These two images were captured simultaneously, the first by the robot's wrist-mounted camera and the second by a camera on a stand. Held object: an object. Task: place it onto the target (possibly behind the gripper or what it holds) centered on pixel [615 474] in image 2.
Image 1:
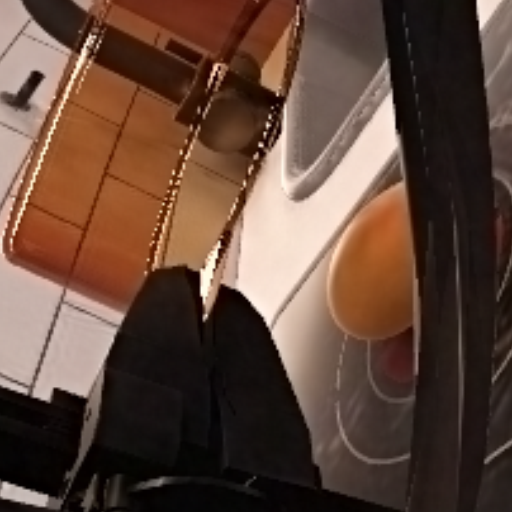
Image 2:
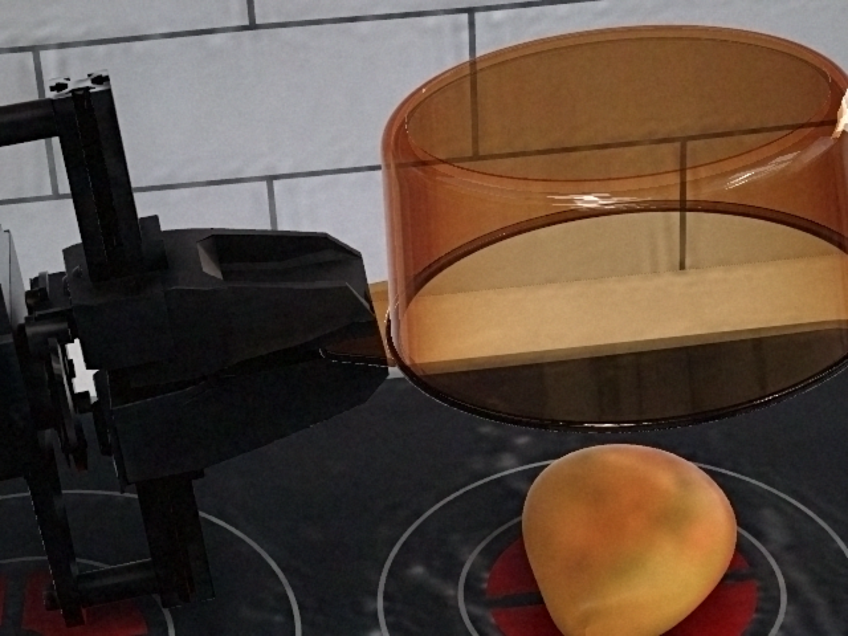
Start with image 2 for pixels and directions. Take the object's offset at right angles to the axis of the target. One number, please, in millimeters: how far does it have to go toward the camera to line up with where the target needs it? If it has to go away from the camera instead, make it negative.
-3.4 mm
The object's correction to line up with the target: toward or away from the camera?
Away
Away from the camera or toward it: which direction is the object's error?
Toward the camera.
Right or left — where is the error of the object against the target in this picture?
Right
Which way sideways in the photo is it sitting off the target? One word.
right
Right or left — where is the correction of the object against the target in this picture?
Left
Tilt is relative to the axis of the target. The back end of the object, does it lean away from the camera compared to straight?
Yes
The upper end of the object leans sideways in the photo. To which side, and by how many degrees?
Left, 4°
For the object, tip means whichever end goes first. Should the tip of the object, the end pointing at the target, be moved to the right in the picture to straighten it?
No
